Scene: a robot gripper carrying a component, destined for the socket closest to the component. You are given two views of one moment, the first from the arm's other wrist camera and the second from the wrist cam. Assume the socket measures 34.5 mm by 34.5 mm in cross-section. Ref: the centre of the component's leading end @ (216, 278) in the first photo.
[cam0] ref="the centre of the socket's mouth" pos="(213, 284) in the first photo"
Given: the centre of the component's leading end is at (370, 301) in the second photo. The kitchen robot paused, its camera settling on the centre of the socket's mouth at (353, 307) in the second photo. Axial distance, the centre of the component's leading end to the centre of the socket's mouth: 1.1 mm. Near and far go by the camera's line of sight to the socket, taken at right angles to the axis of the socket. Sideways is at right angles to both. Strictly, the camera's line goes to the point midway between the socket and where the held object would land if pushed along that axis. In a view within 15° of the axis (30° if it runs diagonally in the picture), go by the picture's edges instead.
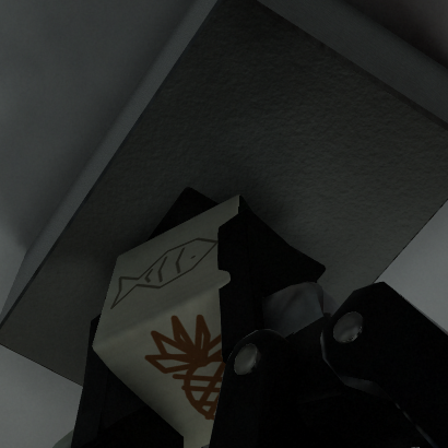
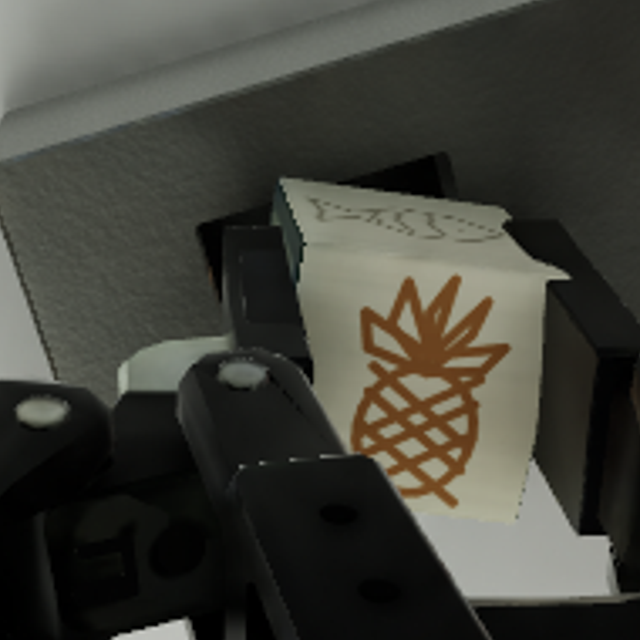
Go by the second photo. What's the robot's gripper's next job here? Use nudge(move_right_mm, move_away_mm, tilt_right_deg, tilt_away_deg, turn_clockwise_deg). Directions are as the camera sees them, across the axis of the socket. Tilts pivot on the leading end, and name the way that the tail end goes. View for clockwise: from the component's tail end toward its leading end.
nudge(-2.4, 0.3, 0, 1, -25)
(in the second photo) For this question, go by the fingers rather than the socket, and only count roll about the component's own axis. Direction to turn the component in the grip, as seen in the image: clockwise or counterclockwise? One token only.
counterclockwise
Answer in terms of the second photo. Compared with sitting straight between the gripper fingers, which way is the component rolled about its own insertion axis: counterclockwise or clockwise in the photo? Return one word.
clockwise
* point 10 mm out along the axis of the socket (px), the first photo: (210, 313)
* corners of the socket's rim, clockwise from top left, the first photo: (186, 185), (328, 267), (237, 373), (102, 301)
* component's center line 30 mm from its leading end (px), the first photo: (204, 371)
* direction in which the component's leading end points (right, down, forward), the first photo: [0.06, -0.47, 0.88]
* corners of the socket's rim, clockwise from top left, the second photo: (192, 226), (447, 150), (506, 385), (264, 457)
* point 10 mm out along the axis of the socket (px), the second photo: (365, 334)
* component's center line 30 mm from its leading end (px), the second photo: (414, 385)
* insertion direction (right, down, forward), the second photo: [-0.06, -0.28, 0.96]
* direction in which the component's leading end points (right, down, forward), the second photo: [-0.06, -0.26, 0.96]
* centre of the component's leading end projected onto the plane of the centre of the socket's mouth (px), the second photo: (368, 298)
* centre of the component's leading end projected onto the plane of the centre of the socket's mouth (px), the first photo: (216, 275)
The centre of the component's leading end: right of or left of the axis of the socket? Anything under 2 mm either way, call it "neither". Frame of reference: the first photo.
neither
